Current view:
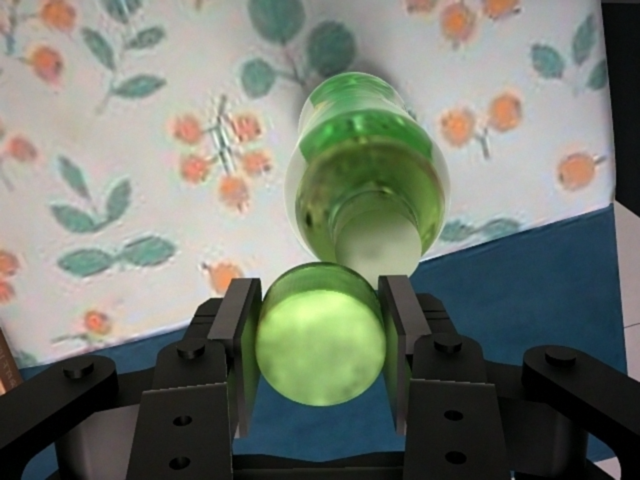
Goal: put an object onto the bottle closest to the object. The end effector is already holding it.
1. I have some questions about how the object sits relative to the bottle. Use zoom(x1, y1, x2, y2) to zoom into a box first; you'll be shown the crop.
zoom(150, 100, 490, 440)
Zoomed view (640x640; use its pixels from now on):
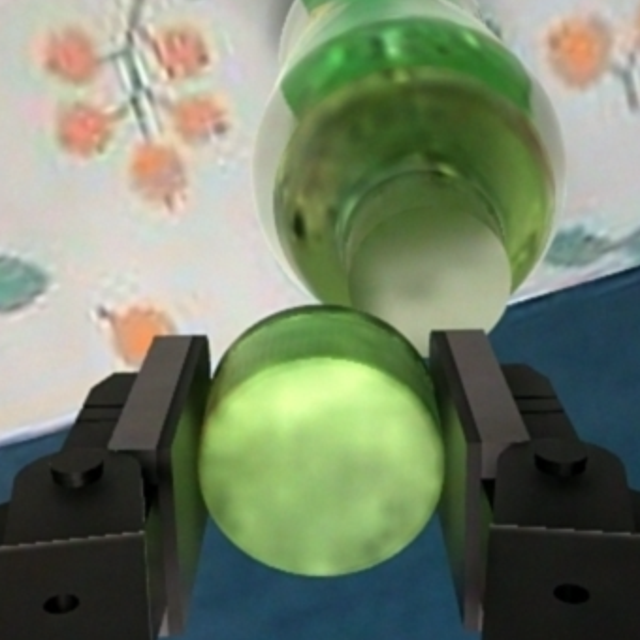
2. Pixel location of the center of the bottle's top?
[429, 283]
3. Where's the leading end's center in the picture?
[321, 411]
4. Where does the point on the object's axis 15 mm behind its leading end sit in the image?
[321, 464]
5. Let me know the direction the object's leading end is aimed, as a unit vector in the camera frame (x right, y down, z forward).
[0.01, -0.31, 0.95]
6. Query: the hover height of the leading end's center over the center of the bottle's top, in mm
30.7 mm
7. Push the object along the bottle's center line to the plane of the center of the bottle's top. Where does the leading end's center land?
[324, 317]
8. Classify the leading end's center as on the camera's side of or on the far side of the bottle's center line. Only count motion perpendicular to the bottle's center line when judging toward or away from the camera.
Far side
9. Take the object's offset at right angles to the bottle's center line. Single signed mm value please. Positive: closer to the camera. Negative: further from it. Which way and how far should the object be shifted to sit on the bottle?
4.3
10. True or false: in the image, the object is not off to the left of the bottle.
False
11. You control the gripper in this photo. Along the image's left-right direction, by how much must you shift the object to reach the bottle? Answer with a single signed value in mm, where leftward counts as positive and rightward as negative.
-16.6 mm
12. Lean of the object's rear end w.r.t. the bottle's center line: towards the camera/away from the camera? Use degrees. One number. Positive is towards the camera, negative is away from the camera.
3.2
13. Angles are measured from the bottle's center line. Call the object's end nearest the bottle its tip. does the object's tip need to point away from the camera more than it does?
no
